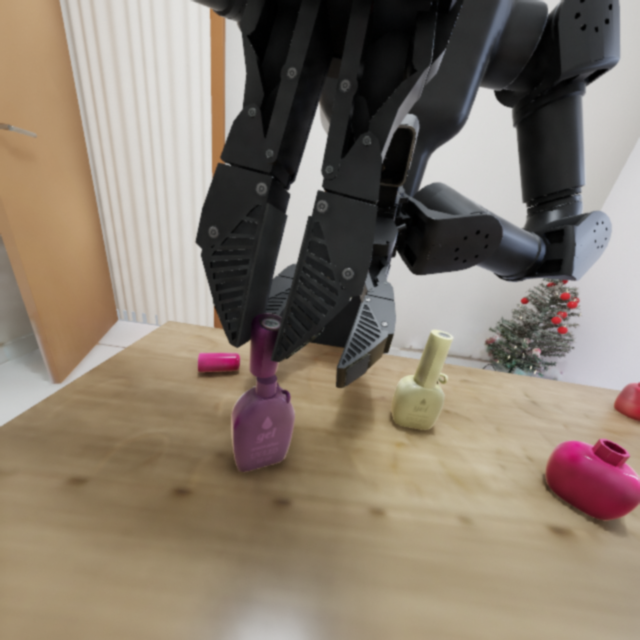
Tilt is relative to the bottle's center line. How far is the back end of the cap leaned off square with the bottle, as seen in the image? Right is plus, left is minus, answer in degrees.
3°
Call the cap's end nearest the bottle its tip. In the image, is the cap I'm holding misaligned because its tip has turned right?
No
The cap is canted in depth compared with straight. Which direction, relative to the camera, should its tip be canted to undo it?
Toward the camera
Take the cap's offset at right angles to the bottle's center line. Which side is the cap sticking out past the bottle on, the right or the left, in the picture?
left
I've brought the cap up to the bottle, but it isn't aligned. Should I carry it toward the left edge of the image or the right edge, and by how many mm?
The right edge, 2.5 mm
